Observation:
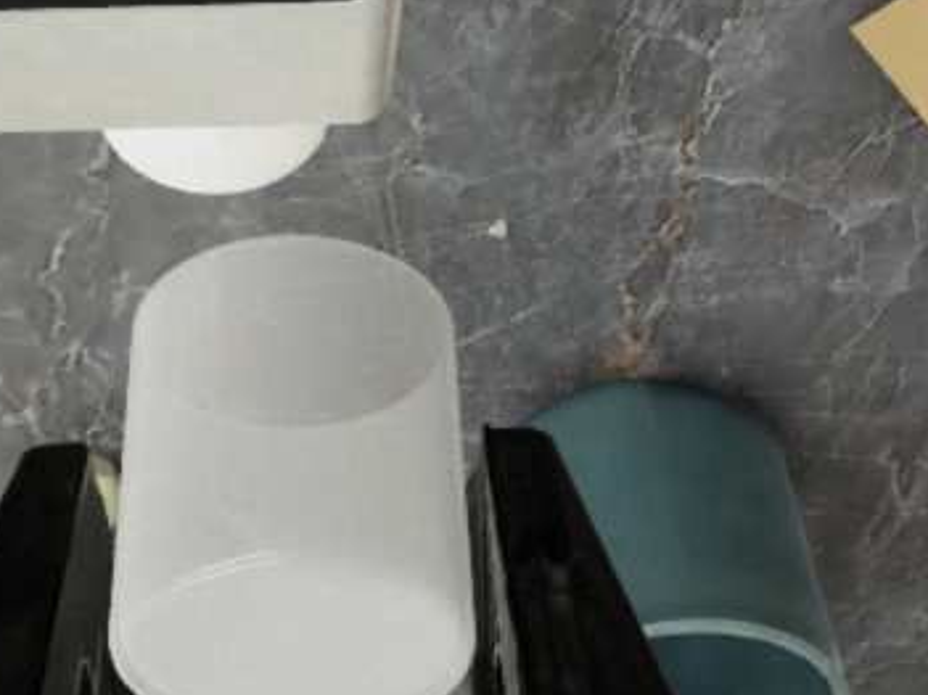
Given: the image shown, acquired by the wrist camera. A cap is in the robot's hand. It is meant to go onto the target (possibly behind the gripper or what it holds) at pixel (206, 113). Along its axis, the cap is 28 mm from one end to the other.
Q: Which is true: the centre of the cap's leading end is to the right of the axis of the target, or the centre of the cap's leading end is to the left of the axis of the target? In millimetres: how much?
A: Right, 8.3 mm

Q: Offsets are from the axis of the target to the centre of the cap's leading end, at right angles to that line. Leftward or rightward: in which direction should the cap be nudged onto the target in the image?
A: Leftward

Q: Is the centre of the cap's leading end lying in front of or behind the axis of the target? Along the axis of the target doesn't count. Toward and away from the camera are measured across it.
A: In front

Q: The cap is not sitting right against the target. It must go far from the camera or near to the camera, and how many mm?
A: Far from the camera, by 0.6 mm.

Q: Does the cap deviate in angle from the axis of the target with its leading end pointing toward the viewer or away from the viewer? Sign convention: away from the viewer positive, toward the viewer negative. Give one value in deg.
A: -8

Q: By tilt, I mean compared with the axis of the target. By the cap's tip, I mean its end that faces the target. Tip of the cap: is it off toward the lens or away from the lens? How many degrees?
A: Toward the lens, 8°
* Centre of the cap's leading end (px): [293, 339]
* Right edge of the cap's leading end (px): [452, 344]
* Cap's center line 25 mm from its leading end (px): [292, 625]
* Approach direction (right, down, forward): [0.00, -0.62, 0.79]
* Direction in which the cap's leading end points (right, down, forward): [0.00, -0.72, 0.69]
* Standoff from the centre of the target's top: 30.2 mm
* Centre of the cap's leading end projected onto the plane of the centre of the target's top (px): [295, 111]
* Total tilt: 8 deg
